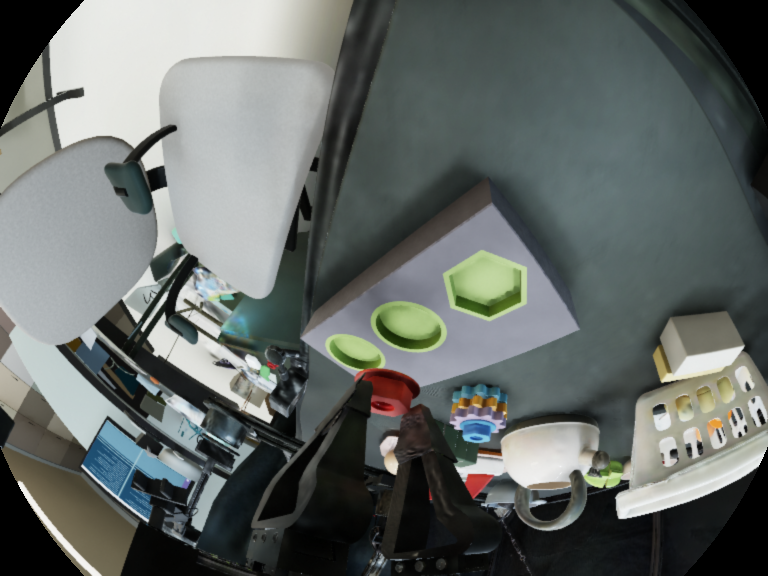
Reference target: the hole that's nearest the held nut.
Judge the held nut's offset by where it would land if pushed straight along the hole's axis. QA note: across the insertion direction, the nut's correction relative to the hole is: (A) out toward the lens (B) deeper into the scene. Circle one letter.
A

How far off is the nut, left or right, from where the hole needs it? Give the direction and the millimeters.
2 mm left

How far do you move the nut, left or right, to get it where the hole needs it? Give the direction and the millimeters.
2 mm right

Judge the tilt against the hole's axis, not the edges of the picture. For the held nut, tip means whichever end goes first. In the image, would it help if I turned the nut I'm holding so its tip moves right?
Yes

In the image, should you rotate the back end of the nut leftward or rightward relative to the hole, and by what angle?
Leftward, 4°

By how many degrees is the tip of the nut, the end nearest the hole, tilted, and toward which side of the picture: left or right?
4° to the left
